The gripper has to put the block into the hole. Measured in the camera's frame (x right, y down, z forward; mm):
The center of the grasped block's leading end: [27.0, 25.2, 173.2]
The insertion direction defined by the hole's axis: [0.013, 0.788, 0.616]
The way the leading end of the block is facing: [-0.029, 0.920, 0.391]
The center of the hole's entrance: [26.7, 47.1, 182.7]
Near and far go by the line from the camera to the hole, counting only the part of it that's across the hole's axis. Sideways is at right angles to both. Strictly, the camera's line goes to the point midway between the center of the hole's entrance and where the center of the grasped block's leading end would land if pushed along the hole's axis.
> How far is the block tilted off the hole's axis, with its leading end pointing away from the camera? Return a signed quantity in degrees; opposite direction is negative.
-15
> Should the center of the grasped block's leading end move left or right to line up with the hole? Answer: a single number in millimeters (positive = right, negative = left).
0.7
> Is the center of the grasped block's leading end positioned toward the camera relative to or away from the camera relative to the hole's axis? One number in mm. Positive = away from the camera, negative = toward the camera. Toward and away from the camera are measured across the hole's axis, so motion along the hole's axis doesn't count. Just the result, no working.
6.0
